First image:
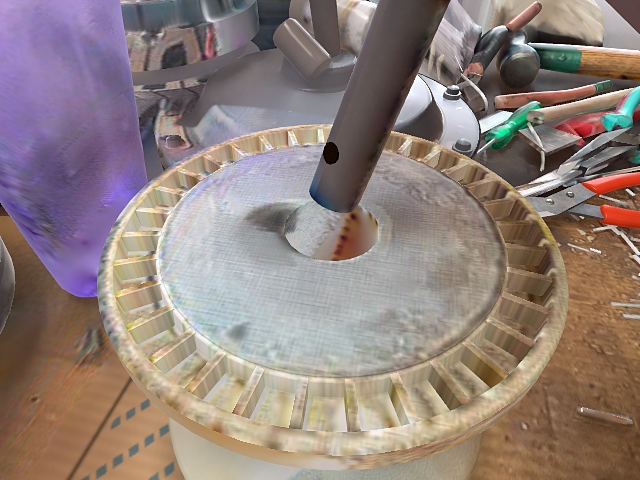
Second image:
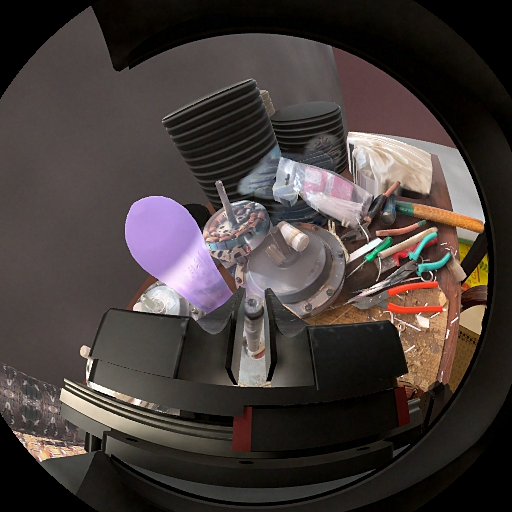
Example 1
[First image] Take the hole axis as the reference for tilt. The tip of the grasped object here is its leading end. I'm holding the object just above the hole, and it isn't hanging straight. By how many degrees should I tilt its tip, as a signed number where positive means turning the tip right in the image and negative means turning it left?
18.0°
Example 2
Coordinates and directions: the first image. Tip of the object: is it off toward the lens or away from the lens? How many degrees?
Toward the lens, 7.6°
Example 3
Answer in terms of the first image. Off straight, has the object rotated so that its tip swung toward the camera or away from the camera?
Toward the camera
